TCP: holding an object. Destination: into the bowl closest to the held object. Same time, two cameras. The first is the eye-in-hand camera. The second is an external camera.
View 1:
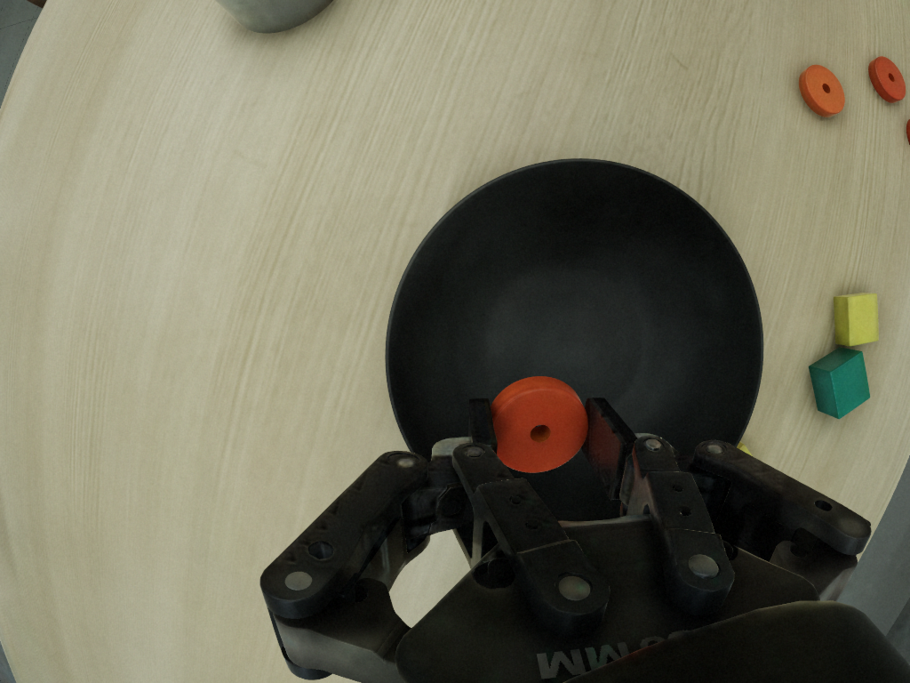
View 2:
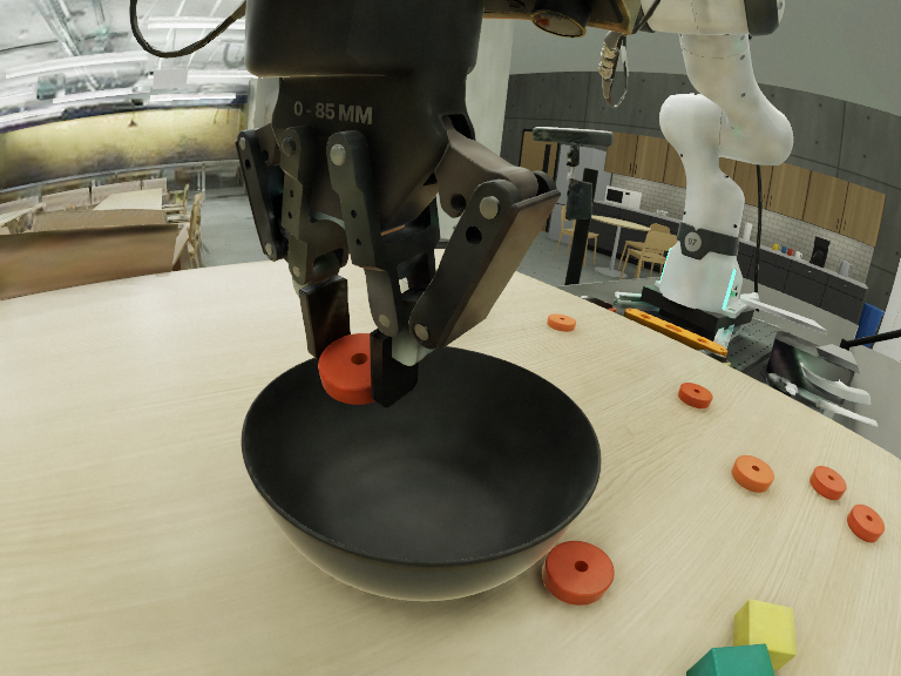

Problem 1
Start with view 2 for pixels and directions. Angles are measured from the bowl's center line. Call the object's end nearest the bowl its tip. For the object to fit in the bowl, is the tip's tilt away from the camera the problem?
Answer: Yes

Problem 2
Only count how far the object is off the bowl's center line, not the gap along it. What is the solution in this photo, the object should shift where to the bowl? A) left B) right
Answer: B

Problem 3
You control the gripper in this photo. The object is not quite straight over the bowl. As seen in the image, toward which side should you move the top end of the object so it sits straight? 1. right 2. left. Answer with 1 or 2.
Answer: 1

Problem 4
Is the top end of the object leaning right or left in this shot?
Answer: Left.
